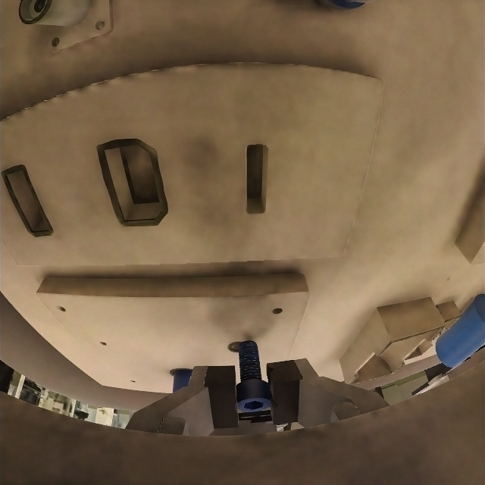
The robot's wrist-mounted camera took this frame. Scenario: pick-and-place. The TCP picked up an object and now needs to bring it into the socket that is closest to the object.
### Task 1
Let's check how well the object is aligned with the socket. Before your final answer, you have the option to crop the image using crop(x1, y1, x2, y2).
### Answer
crop(190, 290, 320, 420)
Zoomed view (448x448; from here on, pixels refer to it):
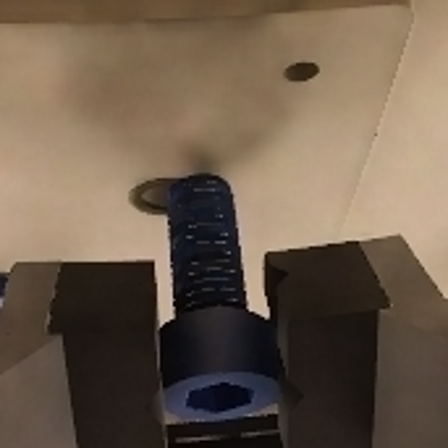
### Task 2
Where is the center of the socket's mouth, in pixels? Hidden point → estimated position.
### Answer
[175, 197]
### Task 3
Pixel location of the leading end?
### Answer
[199, 194]
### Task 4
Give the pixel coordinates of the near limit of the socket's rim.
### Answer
[174, 182]
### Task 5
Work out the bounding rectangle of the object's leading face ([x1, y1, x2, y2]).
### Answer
[165, 173, 233, 214]
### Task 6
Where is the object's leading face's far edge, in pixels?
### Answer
[200, 214]
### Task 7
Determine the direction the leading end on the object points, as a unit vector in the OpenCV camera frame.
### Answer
[-0.06, -0.47, 0.88]
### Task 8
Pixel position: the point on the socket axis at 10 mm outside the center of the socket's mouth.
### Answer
[179, 267]
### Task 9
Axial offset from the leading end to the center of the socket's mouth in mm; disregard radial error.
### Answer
3.0 mm
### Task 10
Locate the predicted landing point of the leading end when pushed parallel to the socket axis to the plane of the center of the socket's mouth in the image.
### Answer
[198, 173]
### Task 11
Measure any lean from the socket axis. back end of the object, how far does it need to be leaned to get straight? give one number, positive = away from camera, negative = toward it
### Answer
+12.7°
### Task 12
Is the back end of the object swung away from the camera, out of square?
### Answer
No
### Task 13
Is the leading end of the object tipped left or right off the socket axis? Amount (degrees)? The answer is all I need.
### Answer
1.3° left
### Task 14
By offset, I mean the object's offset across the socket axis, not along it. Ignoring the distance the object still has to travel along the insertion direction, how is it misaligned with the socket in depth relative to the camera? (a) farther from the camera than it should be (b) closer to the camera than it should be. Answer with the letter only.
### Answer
b
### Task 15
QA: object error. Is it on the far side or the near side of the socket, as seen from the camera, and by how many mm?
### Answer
Near side, 6.8 mm
